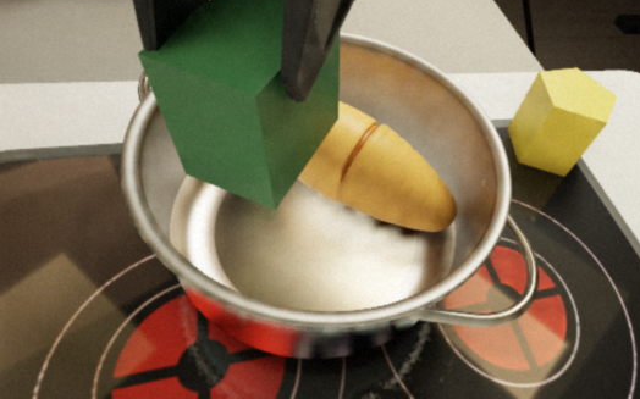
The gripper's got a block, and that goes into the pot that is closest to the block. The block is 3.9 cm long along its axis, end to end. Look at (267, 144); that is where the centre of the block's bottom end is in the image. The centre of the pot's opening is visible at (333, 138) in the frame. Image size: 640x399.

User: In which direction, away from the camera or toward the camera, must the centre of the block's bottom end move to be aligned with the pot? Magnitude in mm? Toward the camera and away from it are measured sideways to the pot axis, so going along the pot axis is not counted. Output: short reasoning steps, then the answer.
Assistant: Leading end at (267, 144), pot at (333, 138)
Gap along the axis ≈ 9.3 mm
Pushed straight in, it lands at (268, 164)
Its miss has a component of 31.7 px toward the camera
Scale that way ≈ 2.41 px/mm
Offset = 31.7 / 2.41 = 13.2 mm
Answer: 13.2 mm away
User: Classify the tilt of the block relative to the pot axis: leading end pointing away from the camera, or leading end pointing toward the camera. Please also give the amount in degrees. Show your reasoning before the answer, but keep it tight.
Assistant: If it were straight, the block would be seen about 42° from end-on
It's seen about 42° from end-on
Its back end leans 42 - 42 = 0°
Answer: 0°
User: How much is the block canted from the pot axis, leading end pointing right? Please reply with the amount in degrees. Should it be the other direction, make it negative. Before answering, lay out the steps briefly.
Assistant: Leading end at (267, 144)
30 mm back along its center line: (253, 58)
If it were straight, that would be at (267, 59)
The difference has a component of 13.3 px left
At about 4.45 px/mm, that's 13.3 / 4.45 = 3.0 mm
Its back end leans asin(3.0 / 30) = 6° that way, so its leading end points right
Answer: 6
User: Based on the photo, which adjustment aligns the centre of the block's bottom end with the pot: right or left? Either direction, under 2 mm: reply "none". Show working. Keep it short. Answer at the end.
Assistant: Leading end at (267, 144), pot at (333, 138)
Gap along the axis ≈ 9.3 mm
Pushed straight in, it lands at (268, 164)
Its miss has a component of 62.7 px left
Scale that way ≈ 3.26 px/mm
Offset = 62.7 / 3.26 = 19.2 mm
Answer: Right
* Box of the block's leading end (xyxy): [185, 91, 338, 210]
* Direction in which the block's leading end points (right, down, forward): [-0.10, 0.65, 0.76]
